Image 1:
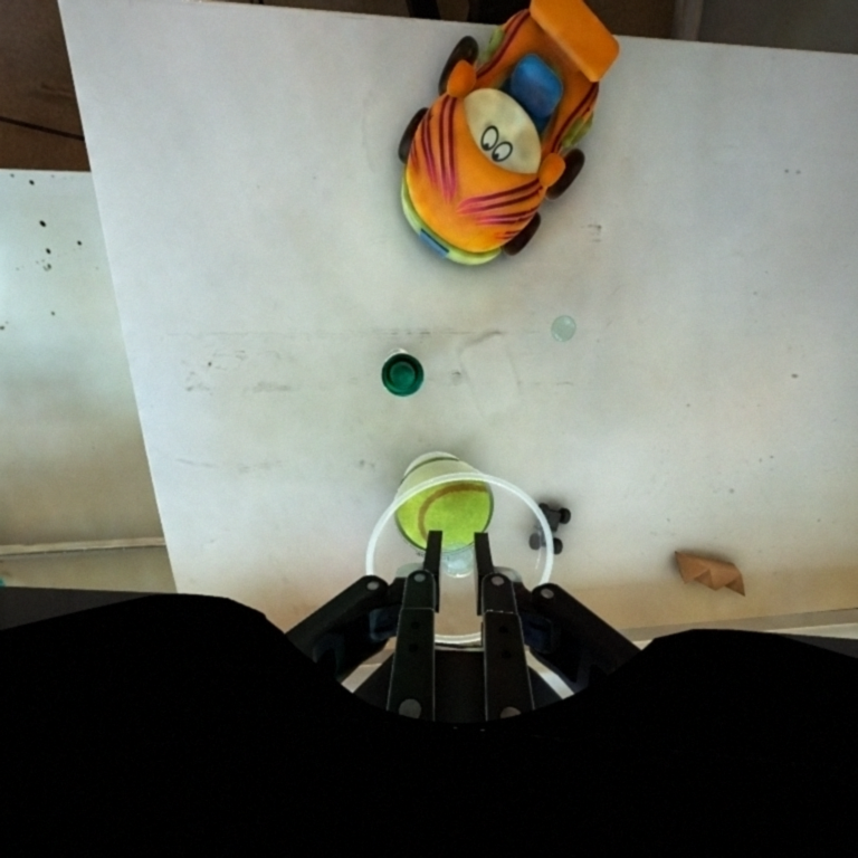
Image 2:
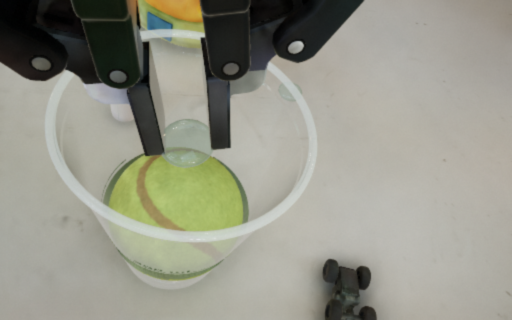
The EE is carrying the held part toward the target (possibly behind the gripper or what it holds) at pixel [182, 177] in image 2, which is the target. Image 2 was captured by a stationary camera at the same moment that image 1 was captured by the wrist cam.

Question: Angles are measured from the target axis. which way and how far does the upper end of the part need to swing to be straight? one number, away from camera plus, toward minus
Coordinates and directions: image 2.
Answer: +3°
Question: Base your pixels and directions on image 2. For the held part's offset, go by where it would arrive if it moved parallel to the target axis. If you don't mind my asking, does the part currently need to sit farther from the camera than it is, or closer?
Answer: farther
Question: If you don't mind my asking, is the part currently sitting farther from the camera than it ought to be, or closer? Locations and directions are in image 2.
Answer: closer
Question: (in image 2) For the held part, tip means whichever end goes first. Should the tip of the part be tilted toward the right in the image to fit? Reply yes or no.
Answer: no
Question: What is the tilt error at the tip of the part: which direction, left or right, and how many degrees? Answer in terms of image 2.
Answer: Right, 10°
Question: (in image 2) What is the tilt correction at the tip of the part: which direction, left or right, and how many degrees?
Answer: Left, 10°
